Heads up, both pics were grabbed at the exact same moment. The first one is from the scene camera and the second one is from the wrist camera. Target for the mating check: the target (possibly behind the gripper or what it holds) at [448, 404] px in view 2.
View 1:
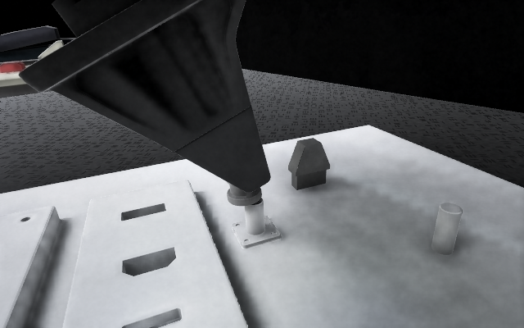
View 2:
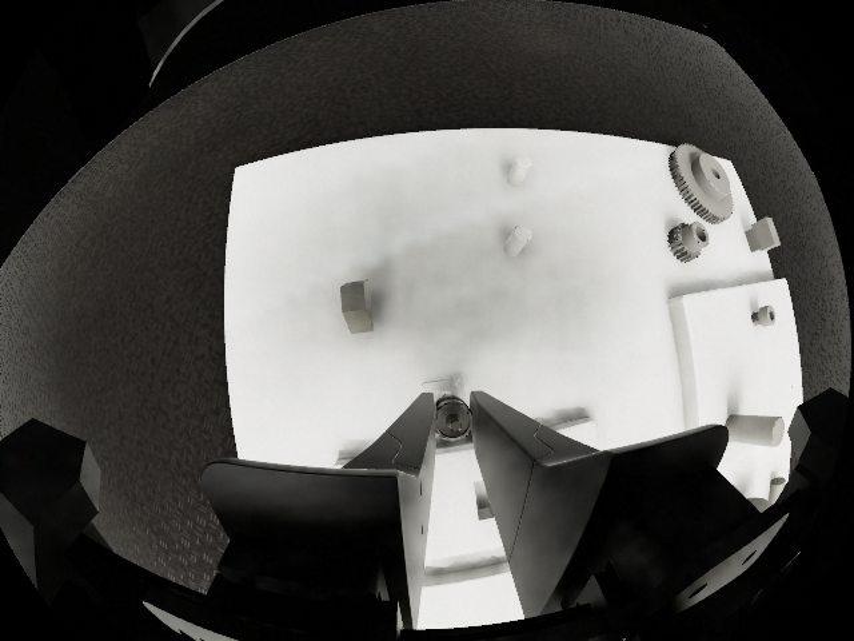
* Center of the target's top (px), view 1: (253, 200)
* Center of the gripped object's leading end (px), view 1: (244, 197)
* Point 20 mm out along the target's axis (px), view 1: (250, 156)
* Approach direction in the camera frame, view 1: [0.05, 0.91, 0.41]
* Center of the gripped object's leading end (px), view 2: (449, 414)
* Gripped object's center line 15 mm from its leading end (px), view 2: (453, 421)
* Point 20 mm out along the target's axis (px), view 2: (454, 409)
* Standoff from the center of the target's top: 0.0021 m
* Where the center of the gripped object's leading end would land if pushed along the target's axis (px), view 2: (448, 413)
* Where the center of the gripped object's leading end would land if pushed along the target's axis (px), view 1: (245, 201)
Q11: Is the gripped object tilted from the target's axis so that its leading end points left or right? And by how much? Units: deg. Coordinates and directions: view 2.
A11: 0°
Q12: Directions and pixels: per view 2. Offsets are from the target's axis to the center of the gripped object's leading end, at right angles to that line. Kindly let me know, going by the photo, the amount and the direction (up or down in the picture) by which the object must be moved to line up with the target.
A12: Up, 3.6 mm
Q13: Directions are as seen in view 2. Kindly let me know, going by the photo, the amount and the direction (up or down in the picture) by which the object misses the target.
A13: Down, 3.6 mm
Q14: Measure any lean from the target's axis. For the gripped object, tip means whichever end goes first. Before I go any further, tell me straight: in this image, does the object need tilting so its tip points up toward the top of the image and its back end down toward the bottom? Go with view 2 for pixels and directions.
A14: No
